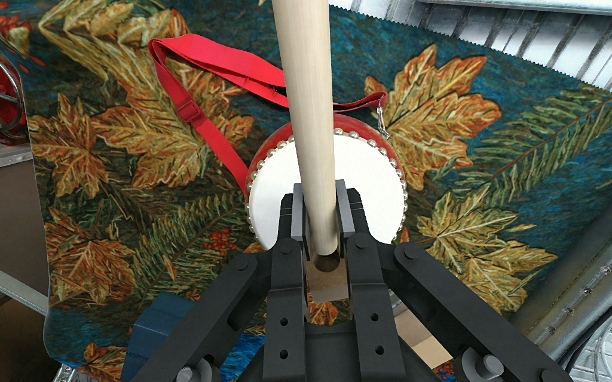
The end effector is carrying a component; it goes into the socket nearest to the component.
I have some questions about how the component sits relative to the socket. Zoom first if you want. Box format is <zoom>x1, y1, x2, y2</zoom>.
<zoom>260, 160, 400, 300</zoom>
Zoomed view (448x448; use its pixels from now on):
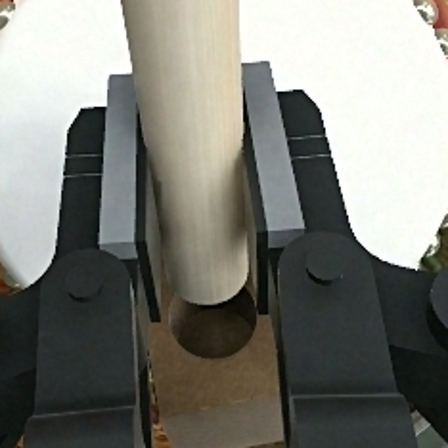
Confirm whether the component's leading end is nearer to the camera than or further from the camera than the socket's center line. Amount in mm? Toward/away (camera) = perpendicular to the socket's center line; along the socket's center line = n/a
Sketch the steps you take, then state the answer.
Leading end at [207, 274], socket at [212, 314]
Gap along the axis ≈ 24.6 mm
Pushed straight in, it lands at [213, 318]
Its miss has a component of 3.9 px nearer to the camera
Scale that way ≈ 4.65 px/mm
Offset = 3.9 / 4.65 = 0.8 mm
=> 0.8 mm nearer
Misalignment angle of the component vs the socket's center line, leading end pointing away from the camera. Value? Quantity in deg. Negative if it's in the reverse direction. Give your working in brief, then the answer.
Leading end at [207, 274]
50 mm back along its center line: [186, 64]
If it were straight, that would be at [186, 132]
The difference has a component of 73.8 px further from the camera
At about 5.9 px/mm, that's 73.8 / 5.9 = 12.5 mm
Its tail end leans asin(12.5 / 50) = 14° that way, so its leading end points nearer to the camera
=> -14
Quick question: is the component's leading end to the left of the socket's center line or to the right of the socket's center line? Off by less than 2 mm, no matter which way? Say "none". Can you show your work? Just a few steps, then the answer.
Leading end at [207, 274], socket at [212, 314]
Gap along the axis ≈ 24.6 mm
Pushed straight in, it lands at [213, 318]
Its miss has a component of 0.8 px to the right
Scale that way ≈ 4.77 px/mm
Offset = 0.8 / 4.77 = 0.2 mm
=> none
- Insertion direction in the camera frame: [0.12, 0.56, 0.82]
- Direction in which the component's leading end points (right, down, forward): [0.11, 0.75, 0.65]
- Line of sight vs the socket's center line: 19°
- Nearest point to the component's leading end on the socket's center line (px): [205, 269]
